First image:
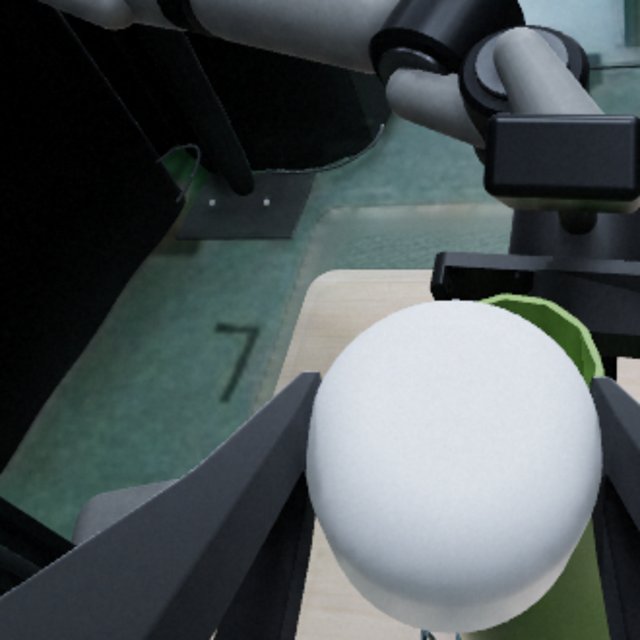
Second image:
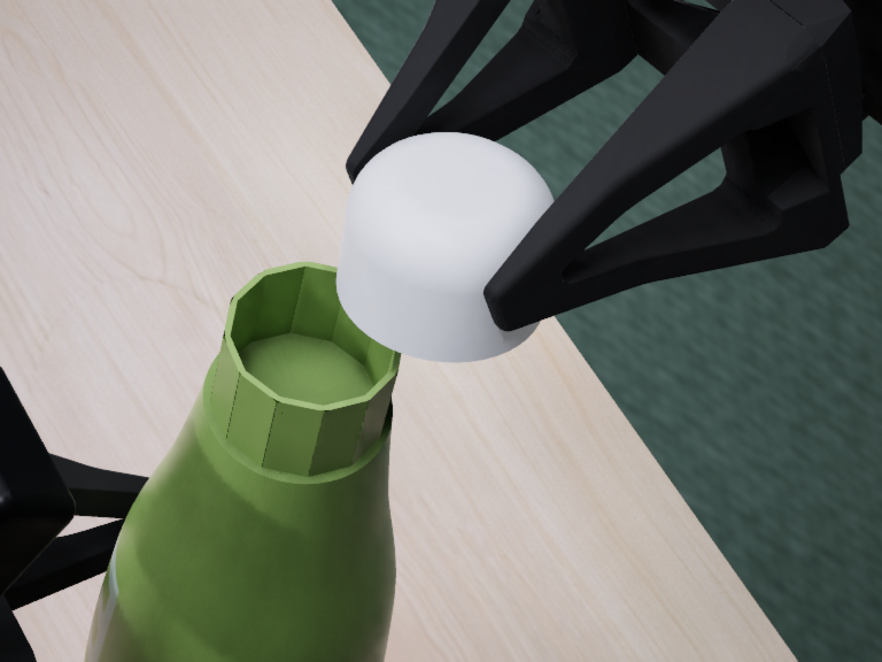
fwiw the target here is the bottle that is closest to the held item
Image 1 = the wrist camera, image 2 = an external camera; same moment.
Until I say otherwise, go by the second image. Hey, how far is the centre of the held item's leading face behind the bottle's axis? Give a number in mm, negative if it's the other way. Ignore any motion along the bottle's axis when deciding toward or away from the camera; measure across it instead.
13
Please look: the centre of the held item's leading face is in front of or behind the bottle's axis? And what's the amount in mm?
behind, 13 mm
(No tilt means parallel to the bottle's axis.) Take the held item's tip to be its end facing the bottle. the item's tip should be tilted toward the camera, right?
no
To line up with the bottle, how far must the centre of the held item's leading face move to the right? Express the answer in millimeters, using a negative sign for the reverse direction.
-23
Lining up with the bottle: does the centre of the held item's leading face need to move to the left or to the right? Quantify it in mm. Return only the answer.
left, 23 mm
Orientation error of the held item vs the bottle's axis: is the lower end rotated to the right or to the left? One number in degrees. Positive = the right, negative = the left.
5.5
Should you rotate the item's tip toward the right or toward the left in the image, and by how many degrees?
Toward the left, 5.5°
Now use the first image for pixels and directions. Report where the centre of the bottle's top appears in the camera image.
[506, 371]
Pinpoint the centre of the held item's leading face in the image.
[452, 481]
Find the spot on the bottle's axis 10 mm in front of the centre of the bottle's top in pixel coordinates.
[499, 344]
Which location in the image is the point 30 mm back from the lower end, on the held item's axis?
[457, 410]
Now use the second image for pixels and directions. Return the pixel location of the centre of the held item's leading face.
[440, 290]
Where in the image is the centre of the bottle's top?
[314, 334]
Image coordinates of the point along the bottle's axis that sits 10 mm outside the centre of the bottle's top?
[321, 305]
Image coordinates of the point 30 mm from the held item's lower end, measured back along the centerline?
[458, 178]
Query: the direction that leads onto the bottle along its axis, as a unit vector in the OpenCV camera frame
[-0.18, 0.58, 0.80]
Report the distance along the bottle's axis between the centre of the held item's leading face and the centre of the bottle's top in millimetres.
9 mm
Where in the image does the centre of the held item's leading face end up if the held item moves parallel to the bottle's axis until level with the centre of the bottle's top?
[433, 315]
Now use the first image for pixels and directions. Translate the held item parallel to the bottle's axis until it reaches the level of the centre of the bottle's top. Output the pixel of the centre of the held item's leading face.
[460, 501]
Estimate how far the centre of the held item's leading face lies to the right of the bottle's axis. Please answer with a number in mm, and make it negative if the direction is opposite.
-15
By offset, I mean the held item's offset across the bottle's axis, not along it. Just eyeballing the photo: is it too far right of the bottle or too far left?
It's too far left.
